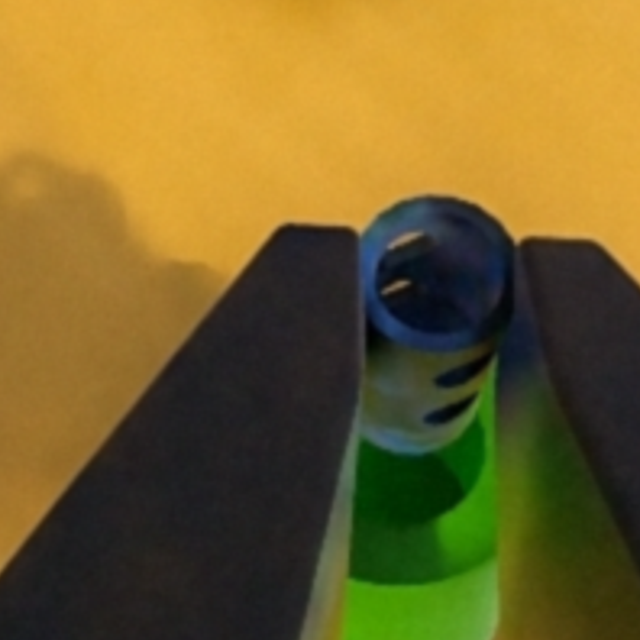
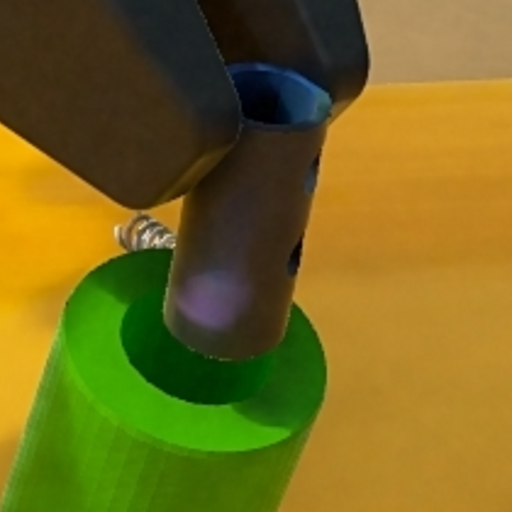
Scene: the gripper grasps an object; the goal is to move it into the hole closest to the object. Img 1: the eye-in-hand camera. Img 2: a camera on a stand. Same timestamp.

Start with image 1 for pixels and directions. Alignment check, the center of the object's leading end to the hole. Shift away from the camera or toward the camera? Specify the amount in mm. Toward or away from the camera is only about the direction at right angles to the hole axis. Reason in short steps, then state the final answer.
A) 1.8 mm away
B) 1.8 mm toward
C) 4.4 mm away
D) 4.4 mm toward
Image 1: leading end at (408, 388), hole at (396, 442)
Image 2: leading end at (224, 323), hole at (197, 343)
Let g be the gap along the axis, d the offset away from image 1's camera, and s the offset to the right in image 1
s ≈ 0.3 mm
In image 1 it looks 3.3 mm out along the axis: 0.44 g + 0.9 d = 3.3
In image 2 it looks 1.9 mm out along the axis: 0.73 g - 0.45 d - 0.51 s = 1.9
Solving: g = 3.9 mm, d = 1.8 mm
Answer: B

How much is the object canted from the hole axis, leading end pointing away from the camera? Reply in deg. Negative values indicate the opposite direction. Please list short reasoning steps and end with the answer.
Leading end at (408, 388)
10 mm back along its center line: (423, 329)
If it were straight, that would be at (421, 302)
The difference has a component of 24.9 px toward the camera
At about 15.87 px/mm, that's 24.9 / 15.87 = 1.6 mm
Its tail end leans asin(1.6 / 10) = 9° that way, so its leading end points away from the camera
Answer: 9
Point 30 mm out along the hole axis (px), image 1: (437, 152)
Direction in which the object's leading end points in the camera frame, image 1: [-0.09, 0.36, 0.93]
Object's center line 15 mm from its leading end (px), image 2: (260, 136)
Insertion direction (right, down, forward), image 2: [-0.31, 0.85, 0.44]
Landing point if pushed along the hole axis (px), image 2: (208, 363)
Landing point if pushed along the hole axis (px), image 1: (404, 417)
